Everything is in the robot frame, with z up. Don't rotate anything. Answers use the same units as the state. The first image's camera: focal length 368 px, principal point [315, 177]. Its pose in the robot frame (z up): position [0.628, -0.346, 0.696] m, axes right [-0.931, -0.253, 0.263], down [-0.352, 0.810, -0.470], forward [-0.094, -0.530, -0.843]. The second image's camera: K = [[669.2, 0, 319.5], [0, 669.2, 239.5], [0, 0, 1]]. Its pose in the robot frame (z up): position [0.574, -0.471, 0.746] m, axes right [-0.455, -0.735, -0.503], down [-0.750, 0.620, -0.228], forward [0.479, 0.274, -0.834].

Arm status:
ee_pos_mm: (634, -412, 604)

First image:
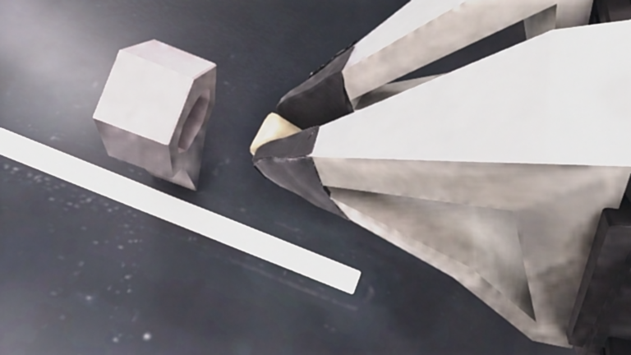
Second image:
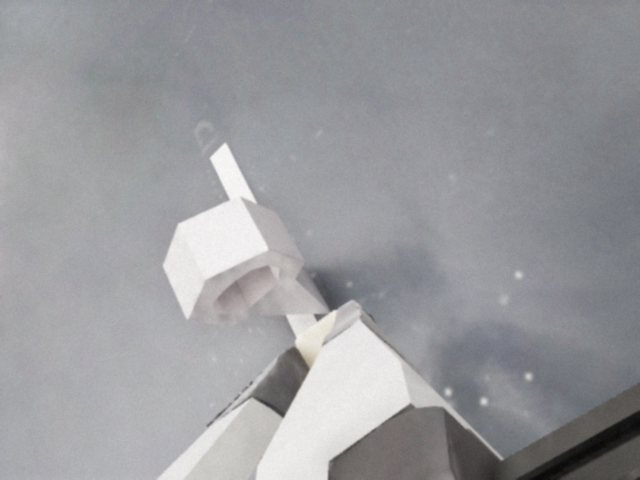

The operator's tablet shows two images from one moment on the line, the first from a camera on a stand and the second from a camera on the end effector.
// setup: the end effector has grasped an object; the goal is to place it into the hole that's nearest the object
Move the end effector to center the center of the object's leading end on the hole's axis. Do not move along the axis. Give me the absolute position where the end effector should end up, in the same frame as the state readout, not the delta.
(634, -402, 611)
